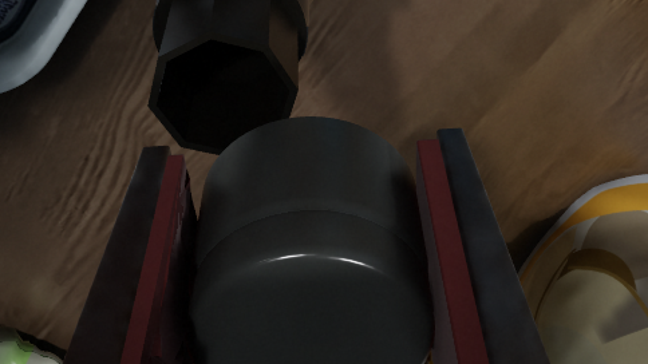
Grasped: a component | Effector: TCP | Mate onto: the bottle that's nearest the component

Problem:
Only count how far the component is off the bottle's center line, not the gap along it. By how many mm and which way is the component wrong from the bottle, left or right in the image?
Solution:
14 mm right
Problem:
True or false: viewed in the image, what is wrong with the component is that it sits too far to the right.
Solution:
True
